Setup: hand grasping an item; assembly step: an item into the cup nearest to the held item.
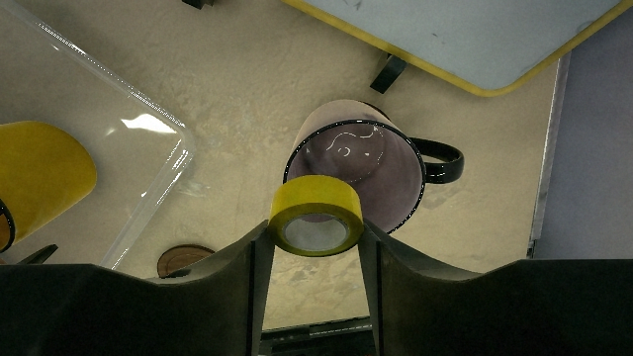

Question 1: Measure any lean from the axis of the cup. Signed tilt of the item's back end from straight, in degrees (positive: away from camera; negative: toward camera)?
+17.4°

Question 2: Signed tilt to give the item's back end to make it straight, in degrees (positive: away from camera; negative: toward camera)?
-17.4°

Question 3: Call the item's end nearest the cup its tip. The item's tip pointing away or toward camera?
toward

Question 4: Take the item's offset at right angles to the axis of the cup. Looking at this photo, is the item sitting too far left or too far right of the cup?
It's sitting too far left.

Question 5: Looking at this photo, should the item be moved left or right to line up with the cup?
It should be moved right.

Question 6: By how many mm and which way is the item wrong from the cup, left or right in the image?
23 mm left

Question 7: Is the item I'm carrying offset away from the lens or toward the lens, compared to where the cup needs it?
It's offset toward the lens.

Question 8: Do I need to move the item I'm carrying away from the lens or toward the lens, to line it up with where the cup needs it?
I need to move it away from the lens.

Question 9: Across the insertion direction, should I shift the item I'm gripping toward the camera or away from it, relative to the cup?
I should shift it away from the camera.
